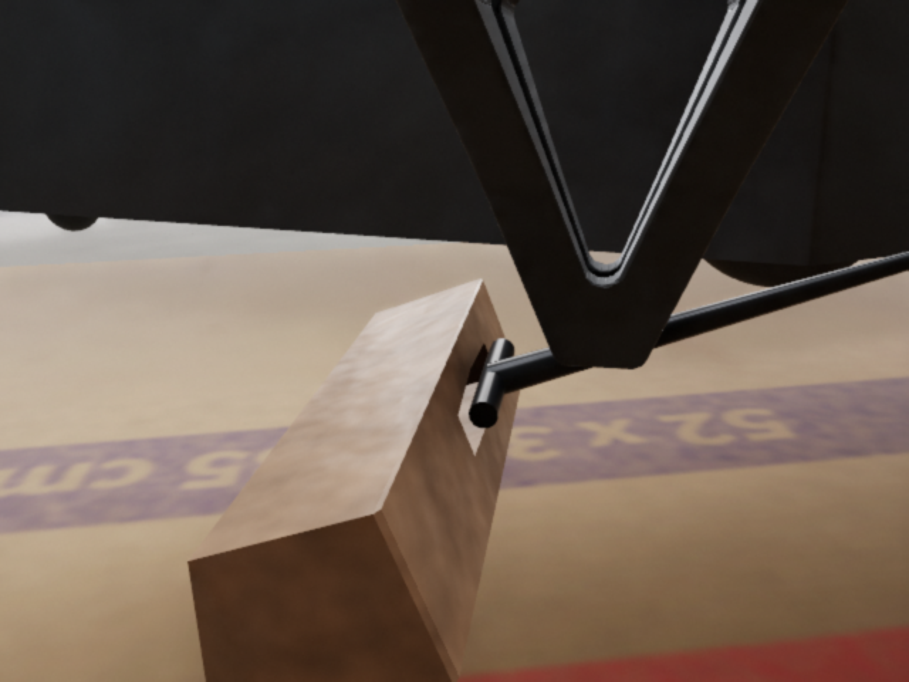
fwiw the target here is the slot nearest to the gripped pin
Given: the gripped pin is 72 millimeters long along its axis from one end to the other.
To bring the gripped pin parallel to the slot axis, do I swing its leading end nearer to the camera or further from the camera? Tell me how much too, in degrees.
0°
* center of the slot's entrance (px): [479, 393]
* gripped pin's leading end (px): [481, 383]
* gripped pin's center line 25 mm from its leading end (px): [619, 343]
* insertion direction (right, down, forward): [-0.92, 0.28, 0.28]
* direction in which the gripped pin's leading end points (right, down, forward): [-0.92, 0.28, 0.27]
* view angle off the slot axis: 75°

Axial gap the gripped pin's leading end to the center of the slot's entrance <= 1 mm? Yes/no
yes
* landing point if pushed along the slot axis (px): [478, 384]
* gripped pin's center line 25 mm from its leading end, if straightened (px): [619, 343]
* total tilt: 0°
